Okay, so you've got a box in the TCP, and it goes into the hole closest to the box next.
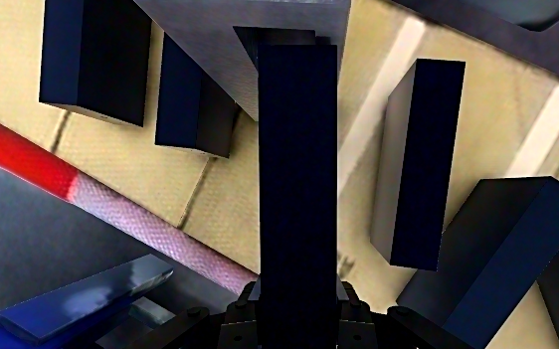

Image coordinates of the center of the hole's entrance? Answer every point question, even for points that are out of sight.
[286, 72]

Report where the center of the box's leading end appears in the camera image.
[297, 81]

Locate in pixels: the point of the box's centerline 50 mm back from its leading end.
[298, 167]

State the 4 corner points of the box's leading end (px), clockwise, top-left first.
[257, 44], [337, 44], [320, 102], [274, 102]

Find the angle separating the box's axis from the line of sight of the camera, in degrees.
68°

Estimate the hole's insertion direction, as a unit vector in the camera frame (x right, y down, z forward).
[0.11, -0.99, -0.04]

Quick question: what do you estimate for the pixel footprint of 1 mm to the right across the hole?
1.7

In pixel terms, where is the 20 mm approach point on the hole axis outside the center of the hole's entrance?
[282, 106]

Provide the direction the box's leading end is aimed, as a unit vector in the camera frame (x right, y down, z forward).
[-0.01, -1.00, -0.05]

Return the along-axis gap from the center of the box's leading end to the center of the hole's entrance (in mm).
5 mm

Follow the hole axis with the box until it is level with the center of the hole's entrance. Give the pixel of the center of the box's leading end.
[298, 73]

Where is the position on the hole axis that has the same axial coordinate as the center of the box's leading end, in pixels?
[285, 80]

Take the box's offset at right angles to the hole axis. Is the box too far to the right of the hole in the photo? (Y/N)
Y

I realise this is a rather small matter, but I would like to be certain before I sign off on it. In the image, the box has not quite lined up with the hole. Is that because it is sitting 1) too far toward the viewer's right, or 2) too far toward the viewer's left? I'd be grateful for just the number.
1

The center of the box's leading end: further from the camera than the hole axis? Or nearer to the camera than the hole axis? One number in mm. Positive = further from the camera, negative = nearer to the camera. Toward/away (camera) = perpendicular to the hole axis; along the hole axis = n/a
-1

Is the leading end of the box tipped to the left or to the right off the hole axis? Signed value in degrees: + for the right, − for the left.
-7
